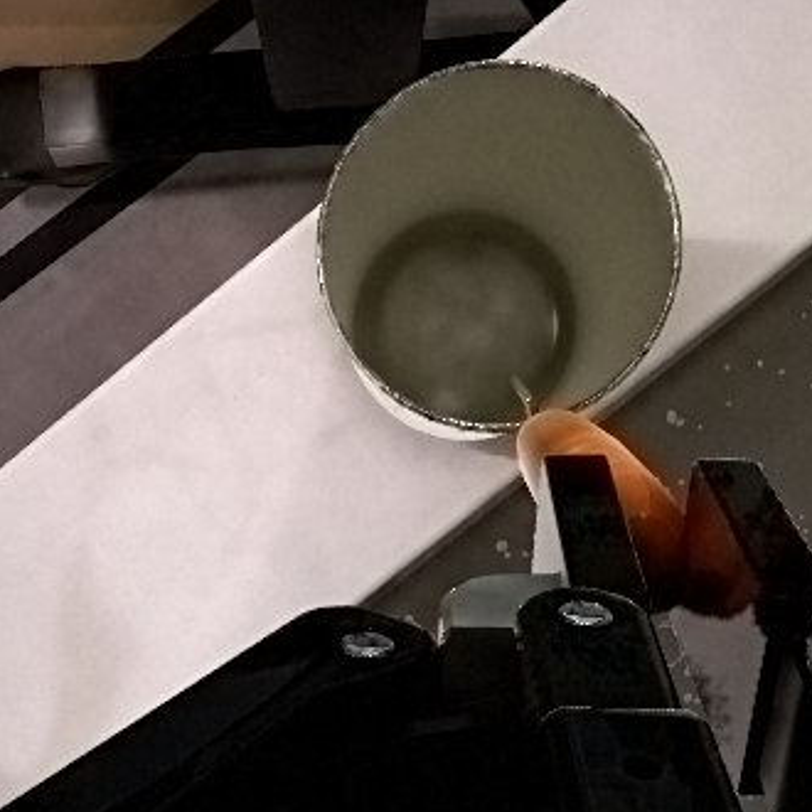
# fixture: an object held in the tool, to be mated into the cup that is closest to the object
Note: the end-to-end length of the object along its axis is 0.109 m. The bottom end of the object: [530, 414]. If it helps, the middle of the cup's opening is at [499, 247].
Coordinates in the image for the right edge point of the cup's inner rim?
[675, 246]
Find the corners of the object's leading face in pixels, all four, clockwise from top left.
[510, 378], [516, 375], [551, 450], [545, 453]
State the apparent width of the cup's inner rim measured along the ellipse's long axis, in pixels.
359
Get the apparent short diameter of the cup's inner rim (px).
347
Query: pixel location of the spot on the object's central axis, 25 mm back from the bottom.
[549, 438]
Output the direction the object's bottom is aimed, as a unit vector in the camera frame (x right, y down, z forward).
[0.02, -0.33, 0.94]
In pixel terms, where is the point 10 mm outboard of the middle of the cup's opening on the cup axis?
[504, 235]
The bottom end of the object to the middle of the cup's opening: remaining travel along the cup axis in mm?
Unclear when looking along the axis: roughly 0 to 9 mm. A look from the side would settle it.
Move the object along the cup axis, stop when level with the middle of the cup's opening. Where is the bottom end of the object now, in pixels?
[529, 416]
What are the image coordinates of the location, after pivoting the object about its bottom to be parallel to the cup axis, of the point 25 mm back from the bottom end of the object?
[548, 401]
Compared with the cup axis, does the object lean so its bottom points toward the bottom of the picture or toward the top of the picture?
Up
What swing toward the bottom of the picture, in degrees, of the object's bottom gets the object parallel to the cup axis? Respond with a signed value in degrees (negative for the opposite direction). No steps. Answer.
14
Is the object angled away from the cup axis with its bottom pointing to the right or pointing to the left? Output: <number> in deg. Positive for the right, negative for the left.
-1
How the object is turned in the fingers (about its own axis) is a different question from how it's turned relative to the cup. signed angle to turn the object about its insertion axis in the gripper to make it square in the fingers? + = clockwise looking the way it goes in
+28°
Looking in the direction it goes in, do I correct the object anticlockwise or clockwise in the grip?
clockwise
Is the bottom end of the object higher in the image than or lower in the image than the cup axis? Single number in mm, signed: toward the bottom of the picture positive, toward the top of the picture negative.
30
